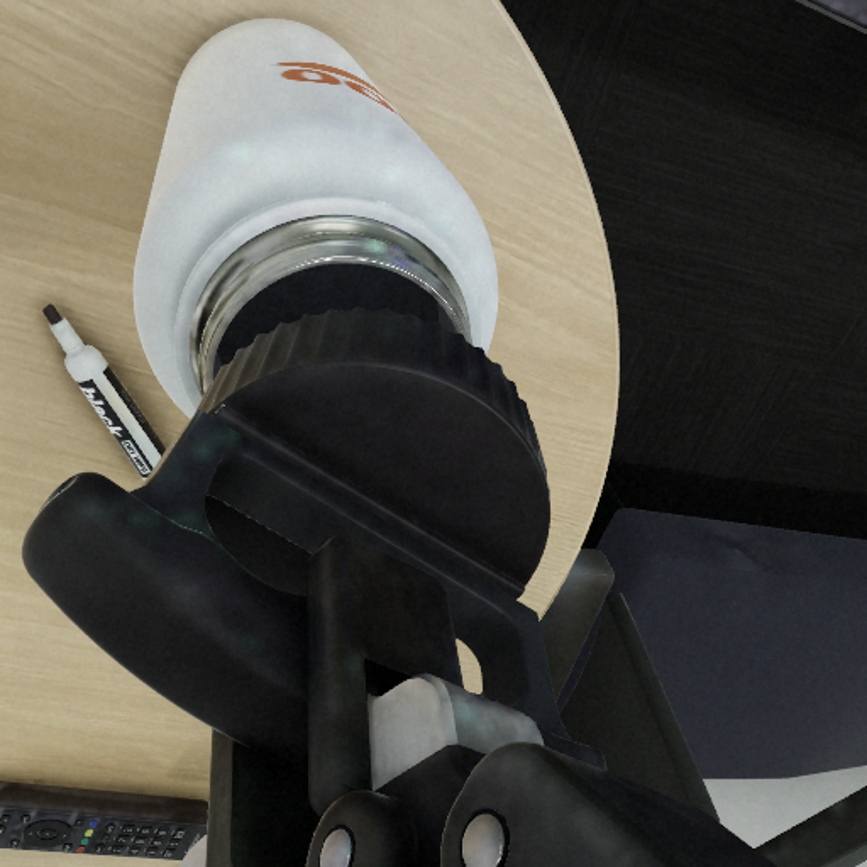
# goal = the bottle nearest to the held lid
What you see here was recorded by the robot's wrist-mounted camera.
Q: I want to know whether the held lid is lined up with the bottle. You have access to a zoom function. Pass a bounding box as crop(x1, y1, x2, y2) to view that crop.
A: crop(20, 170, 560, 710)
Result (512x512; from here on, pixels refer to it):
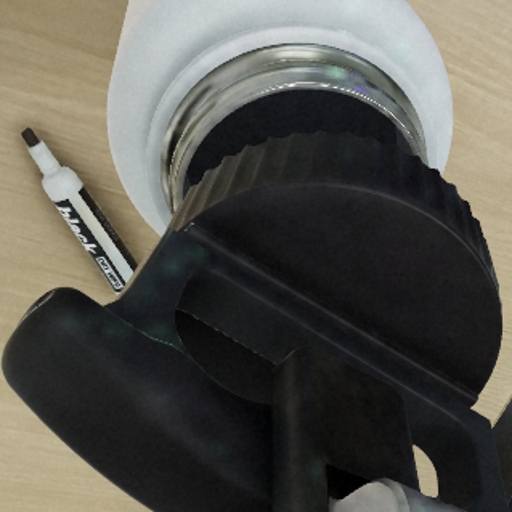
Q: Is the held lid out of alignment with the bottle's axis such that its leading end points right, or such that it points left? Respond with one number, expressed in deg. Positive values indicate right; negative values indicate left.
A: 11
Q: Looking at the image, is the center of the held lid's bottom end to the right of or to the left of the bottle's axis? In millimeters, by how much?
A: 0.5 mm right
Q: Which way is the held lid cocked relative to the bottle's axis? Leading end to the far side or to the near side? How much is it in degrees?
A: 2 deg to the far side
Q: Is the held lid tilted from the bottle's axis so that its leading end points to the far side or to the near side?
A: Far side
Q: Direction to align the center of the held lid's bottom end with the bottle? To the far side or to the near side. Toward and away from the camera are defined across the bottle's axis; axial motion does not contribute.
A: Near side
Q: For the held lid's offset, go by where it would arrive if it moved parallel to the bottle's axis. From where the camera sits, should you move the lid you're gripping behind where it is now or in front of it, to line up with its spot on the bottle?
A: In front
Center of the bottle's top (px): [306, 203]
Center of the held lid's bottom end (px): [328, 277]
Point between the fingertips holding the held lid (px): [294, 418]
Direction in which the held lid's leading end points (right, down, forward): [-0.03, -0.55, 0.83]
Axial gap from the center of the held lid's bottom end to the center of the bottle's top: 19.1 mm
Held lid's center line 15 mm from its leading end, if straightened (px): [339, 322]
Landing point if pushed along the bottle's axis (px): [315, 230]
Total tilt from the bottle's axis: 11 deg
